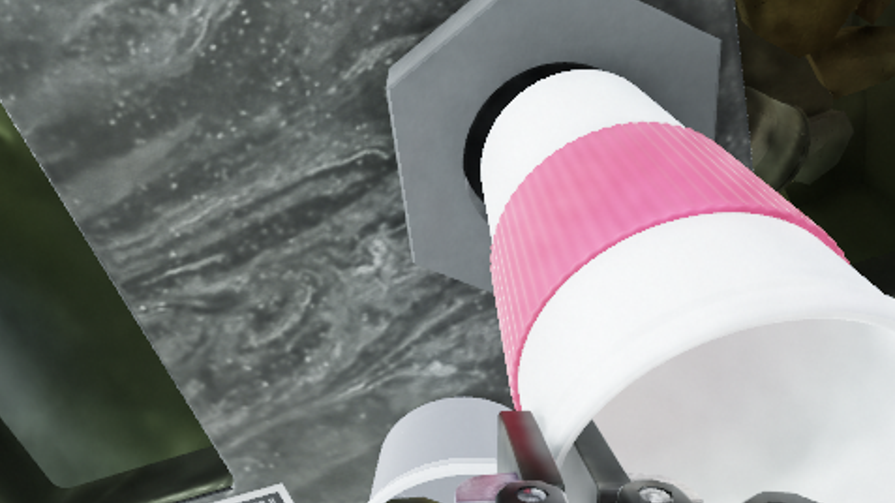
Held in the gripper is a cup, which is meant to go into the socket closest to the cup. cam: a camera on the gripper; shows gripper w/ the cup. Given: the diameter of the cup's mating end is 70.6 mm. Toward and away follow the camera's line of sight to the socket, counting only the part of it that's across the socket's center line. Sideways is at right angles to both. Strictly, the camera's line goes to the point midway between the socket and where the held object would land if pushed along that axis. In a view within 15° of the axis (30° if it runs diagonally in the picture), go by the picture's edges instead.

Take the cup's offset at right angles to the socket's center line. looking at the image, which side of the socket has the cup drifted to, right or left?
right
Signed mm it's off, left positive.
-5 mm
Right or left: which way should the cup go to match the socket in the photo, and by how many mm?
Left, 5 mm
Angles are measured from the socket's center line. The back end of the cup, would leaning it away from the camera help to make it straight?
No
